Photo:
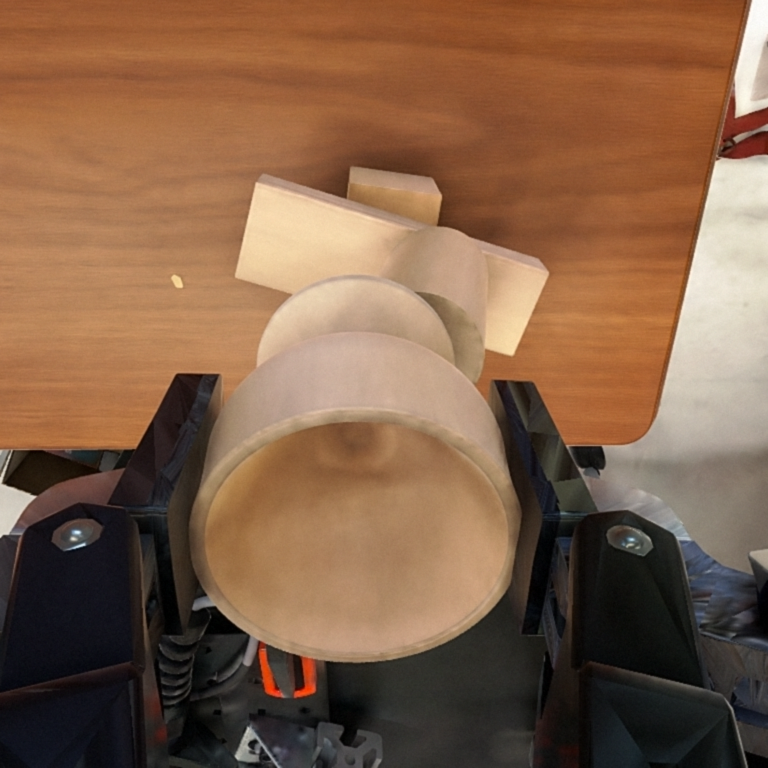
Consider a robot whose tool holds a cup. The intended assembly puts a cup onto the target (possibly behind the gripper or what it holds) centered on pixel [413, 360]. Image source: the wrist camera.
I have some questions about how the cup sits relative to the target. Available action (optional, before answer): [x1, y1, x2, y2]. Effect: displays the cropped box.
[110, 70, 550, 510]
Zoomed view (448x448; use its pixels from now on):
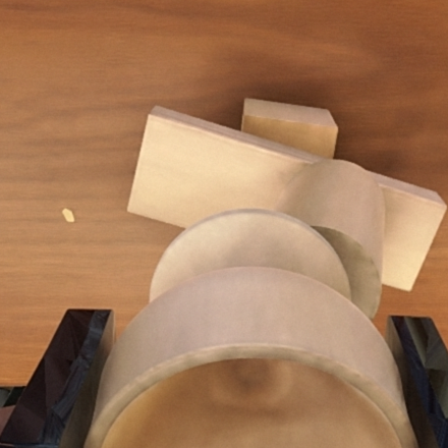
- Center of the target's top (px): (308, 295)
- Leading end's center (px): (250, 299)
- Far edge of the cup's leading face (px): (257, 380)
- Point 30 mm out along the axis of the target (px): (319, 369)
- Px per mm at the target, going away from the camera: 4.2
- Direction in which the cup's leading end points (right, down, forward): [-0.04, -0.48, 0.88]
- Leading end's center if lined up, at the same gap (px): (309, 298)
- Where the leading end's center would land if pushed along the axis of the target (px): (251, 295)

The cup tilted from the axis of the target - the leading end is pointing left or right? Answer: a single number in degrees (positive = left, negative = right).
+1

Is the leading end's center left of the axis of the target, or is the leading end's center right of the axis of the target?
Left

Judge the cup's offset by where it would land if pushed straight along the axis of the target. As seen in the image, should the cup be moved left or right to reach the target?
Right

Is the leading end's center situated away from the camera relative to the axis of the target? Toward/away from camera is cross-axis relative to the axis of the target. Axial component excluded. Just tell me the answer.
No

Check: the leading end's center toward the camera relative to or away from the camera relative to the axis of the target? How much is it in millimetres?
Toward, 0.7 mm

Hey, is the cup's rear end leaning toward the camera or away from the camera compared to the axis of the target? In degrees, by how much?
Away, 1 degree
